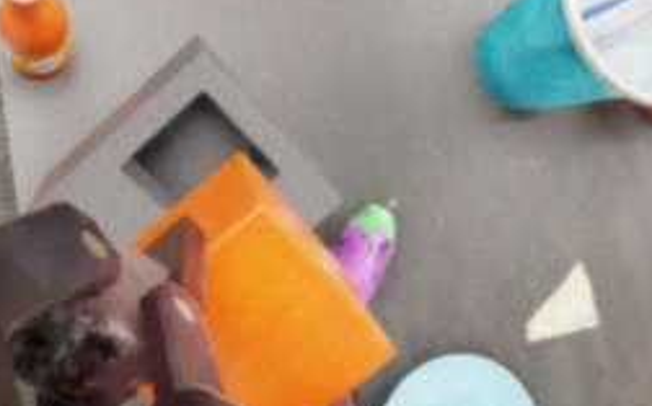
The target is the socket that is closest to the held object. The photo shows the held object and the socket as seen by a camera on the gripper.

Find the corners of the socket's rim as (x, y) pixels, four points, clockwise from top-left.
(118,167), (203,89), (281,171), (199,244)
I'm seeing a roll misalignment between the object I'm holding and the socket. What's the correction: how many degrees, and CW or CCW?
2° CCW
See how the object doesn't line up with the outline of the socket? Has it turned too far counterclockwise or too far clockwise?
clockwise
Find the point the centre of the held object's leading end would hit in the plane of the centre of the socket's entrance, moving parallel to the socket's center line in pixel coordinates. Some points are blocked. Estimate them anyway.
(211,148)
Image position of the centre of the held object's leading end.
(231,268)
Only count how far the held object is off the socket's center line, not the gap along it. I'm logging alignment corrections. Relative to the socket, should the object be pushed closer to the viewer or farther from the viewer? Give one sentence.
It should be pushed farther from the viewer.
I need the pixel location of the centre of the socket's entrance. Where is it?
(201,169)
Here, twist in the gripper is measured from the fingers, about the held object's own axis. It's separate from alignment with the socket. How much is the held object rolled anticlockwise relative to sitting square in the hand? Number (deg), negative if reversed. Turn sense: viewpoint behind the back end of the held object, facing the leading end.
-1
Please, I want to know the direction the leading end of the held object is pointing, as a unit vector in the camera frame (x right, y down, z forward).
[-0.12, -0.22, 0.97]
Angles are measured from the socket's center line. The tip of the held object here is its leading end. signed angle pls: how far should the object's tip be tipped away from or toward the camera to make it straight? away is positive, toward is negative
-3°
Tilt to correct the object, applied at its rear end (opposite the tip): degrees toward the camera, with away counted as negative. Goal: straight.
-3°
